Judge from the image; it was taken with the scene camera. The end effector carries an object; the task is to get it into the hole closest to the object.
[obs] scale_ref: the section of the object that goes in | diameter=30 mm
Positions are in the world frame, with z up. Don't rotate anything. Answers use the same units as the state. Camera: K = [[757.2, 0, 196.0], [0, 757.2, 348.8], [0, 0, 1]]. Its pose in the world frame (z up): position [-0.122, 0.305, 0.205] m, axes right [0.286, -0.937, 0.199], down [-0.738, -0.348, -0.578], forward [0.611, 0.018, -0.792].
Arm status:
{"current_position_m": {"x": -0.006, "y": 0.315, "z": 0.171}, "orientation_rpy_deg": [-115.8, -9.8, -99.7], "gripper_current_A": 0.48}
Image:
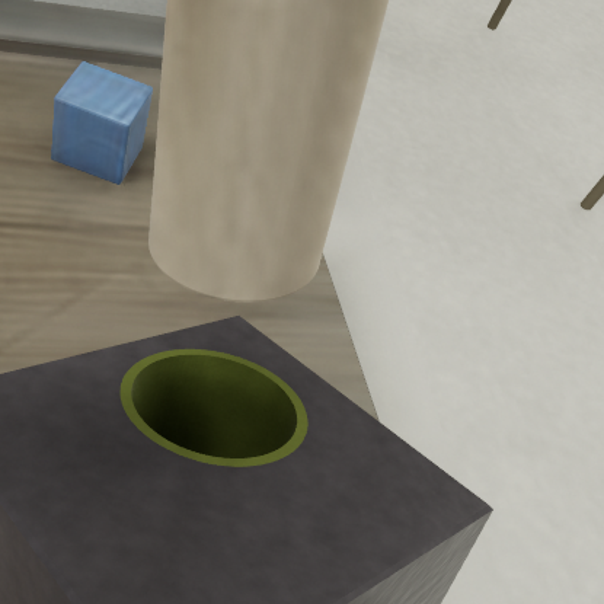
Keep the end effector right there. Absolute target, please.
{"x": -0.006, "y": 0.315, "z": 0.171}
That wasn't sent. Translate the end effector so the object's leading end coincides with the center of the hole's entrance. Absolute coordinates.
{"x": -0.016, "y": 0.308, "z": 0.141}
